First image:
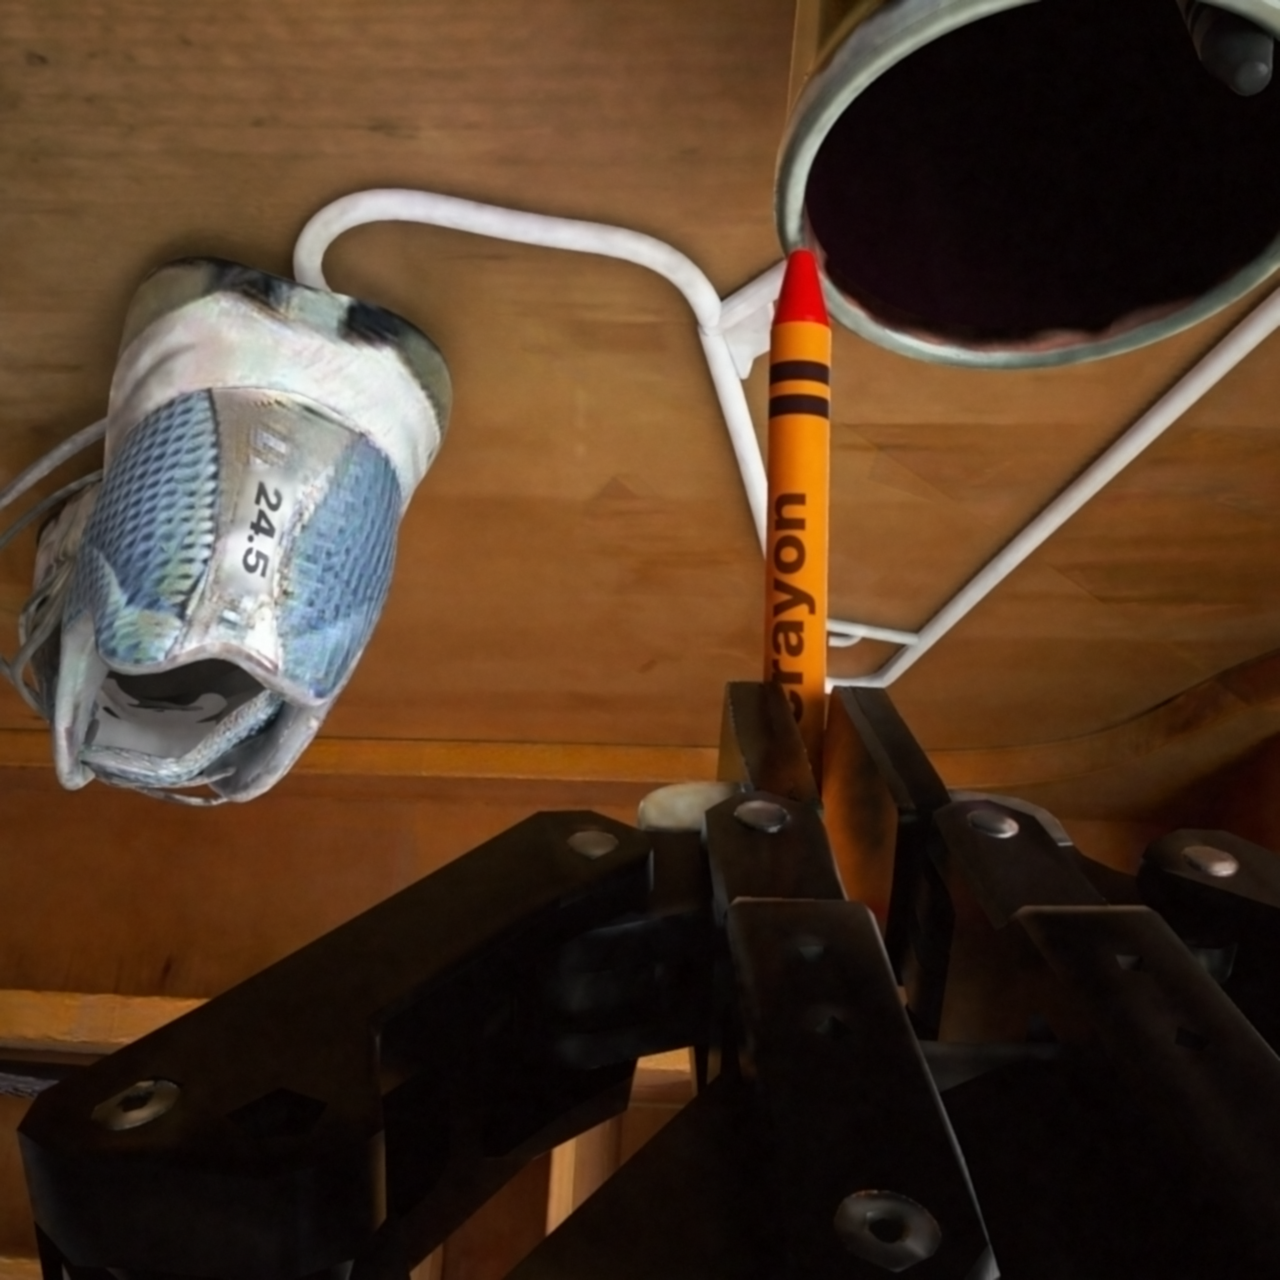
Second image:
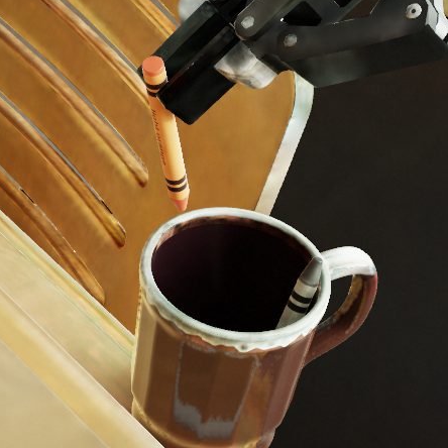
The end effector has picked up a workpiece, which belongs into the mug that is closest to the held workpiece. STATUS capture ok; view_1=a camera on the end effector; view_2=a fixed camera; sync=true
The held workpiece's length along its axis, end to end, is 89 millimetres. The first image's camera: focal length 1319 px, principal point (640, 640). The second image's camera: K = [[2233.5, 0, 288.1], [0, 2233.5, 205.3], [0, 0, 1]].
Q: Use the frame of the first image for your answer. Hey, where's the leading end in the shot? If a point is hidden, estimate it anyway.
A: (801, 251)
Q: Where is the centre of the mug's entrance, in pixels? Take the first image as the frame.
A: (1049, 208)
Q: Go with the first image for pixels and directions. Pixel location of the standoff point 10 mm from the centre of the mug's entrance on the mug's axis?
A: (1054, 266)
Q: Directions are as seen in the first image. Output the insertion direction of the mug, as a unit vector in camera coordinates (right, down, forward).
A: [0.06, -0.91, 0.42]
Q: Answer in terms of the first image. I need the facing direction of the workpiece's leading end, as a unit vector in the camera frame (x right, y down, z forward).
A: [0.03, -0.99, 0.10]
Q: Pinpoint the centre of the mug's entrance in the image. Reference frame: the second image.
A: (236, 269)
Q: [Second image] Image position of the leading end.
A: (182, 208)
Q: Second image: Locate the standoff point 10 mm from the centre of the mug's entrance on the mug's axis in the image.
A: (240, 250)
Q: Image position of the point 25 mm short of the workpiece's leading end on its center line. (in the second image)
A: (174, 170)
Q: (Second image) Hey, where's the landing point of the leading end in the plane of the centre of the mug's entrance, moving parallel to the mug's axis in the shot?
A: (179, 220)
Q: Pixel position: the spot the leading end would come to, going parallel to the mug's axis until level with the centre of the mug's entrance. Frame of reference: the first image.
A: (801, 215)
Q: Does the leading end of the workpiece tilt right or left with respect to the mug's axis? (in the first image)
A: Right
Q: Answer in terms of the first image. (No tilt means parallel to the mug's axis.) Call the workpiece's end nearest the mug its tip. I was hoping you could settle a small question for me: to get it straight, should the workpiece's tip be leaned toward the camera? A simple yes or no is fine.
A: No
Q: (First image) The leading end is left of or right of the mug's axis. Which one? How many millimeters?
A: 33.1 mm left
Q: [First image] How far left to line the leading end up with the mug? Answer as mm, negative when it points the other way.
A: -33.1
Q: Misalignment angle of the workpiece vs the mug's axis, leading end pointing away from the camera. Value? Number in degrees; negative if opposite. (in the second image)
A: +15
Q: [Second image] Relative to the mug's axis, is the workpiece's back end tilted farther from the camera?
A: No
